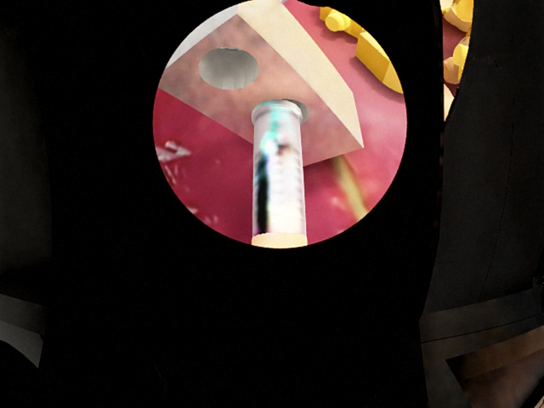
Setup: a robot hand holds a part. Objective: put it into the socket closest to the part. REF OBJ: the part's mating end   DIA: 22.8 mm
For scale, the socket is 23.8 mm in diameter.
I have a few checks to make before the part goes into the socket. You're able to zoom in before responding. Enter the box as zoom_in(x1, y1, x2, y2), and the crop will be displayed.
zoom_in(170, 10, 430, 270)
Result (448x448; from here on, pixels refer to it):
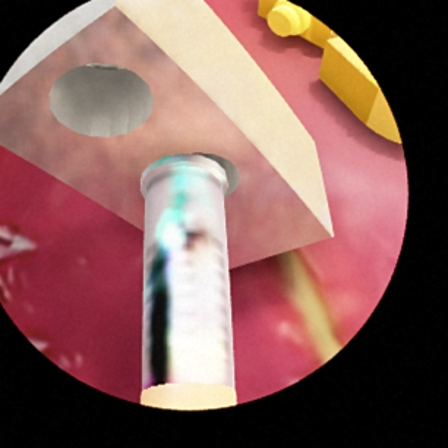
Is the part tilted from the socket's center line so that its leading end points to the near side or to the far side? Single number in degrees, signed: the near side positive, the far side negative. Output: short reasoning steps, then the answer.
Leading end at (183,178)
50 mm back along its center line: (187,358)
If it were straight, that would be at (188,358)
The difference has a component of 0.1 px to the near side
At about 1.26 px/mm, that's 0.1 / 1.26 = 0.1 mm
Its tail end leans asin(0.1 / 50) = 0° that way
So: 0
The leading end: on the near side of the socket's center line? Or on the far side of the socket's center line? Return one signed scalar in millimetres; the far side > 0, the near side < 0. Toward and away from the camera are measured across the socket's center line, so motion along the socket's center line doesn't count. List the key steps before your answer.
Leading end at (183,178), socket at (197,180)
Gap along the axis ≈ 2.3 mm
Pushed straight in, it lands at (183,172)
Its miss has a component of 8.6 px to the near side
Scale that way ≈ 2.2 px/mm
Offset = 8.6 / 2.2 = 3.9 mm
So: -3.9
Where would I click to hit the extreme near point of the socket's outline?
(196,152)
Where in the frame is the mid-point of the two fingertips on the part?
(188,427)
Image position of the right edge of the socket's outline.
(240,179)
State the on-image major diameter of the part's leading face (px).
86
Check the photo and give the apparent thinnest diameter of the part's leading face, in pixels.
52
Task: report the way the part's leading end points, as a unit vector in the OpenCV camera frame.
[-0.01, -0.94, 0.33]
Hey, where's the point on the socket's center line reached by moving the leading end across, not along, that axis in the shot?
(197,186)
